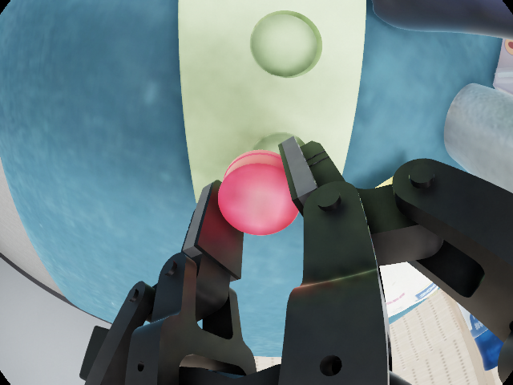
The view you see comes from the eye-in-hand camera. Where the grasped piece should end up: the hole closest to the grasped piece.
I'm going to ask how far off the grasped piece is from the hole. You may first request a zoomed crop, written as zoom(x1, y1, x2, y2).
zoom(160, 100, 310, 250)
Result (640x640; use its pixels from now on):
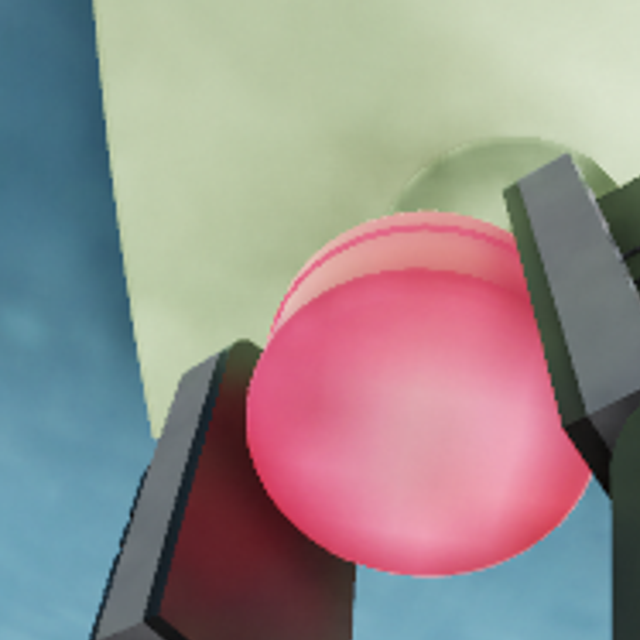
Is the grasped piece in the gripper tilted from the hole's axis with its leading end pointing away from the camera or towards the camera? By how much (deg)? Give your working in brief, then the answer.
If it were straight, the grasped piece would be seen about 33° from end-on
It's seen about 27° from end-on
Its rear end leans 33 - 27 = 6° towards the camera, so its leading end points away from the camera
Answer: 6° away
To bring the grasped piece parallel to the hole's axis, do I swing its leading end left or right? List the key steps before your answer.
Leading end at (429, 362)
10 mm back along its center line: (424, 415)
If it were straight, that would be at (432, 424)
The difference has a component of 7.0 px left
At about 11.51 px/mm, that's 7.0 / 11.51 = 0.6 mm
Its rear end leans asin(0.6 / 10) = 3° that way, so its leading end points right
Answer: left
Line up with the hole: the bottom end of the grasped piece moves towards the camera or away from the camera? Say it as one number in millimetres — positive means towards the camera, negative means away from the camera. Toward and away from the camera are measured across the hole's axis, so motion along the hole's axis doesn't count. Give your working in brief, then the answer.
Leading end at (429, 362), hole at (510, 261)
Gap along the axis ≈ 26.3 mm
Pushed straight in, it lands at (424, 244)
Its miss has a component of 28.4 px towards the camera
Scale that way ≈ 7.38 px/mm
Offset = 28.4 / 7.38 = 3.8 mm
Answer: -3.8
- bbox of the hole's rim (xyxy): [378, 136, 638, 371]
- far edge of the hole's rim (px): (522, 370)
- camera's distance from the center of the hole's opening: 11.3 cm
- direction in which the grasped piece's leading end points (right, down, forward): [0.07, -0.48, 0.87]
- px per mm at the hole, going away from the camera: 7.3
